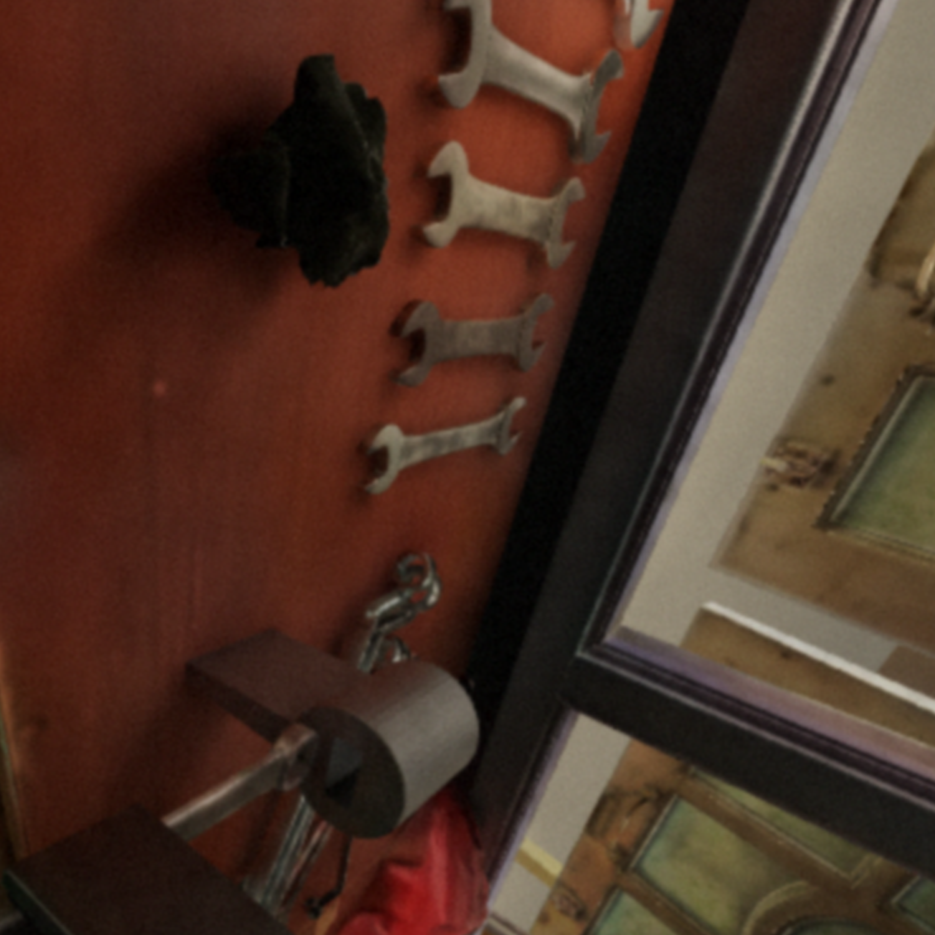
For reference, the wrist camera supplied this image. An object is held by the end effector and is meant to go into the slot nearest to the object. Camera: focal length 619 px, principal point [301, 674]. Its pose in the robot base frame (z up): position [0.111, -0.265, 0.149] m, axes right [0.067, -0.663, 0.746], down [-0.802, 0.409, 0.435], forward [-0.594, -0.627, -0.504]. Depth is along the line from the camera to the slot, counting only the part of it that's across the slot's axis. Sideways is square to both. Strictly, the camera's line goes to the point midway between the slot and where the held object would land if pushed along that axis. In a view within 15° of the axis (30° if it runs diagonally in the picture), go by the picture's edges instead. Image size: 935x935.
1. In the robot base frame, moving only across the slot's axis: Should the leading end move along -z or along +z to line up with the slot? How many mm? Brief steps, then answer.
Move toward the bottom of the picture ≈ 12.4 mm, along [-0.54, 0.06, 0.84]
Move to the far side ≈ 1.1 mm, along [-0.83, 0.09, -0.55]
z: 12.4 × 0.84 + 1.1 × -0.55 = 9.8 mm
So: 9.8 mm +z

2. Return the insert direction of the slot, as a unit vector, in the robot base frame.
[-0.11, -0.99, 0.00]

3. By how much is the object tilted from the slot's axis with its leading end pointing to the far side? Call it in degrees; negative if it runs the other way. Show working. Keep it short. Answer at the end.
Leading end at [309, 747]
50 mm back along its center line: [203, 812]
If it were straight, that would be at [179, 827]
The difference has a component of 23.1 px to the near side
At about 2.06 px/mm, that's 23.1 / 2.06 = 11.2 mm
Its tail end leans asin(11.2 / 50) = 13° that way, so its leading end points to the far side
So: 13

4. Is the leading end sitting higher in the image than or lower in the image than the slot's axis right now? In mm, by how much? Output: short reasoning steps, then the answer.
Leading end at [309, 747], slot at [342, 774]
Gap along the axis ≈ 6.3 mm
Pushed straight in, it lands at [322, 739]
Its miss has a component of 40.3 px toward the top of the picture
Scale that way ≈ 3.26 px/mm
Offset = 40.3 / 3.26 = 12.4 mm
So: 12.4 mm higher

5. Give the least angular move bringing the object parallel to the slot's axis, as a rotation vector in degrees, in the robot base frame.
[-8, 1, 11]
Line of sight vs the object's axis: 36 deg
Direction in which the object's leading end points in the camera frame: [0.51, -0.21, 0.83]
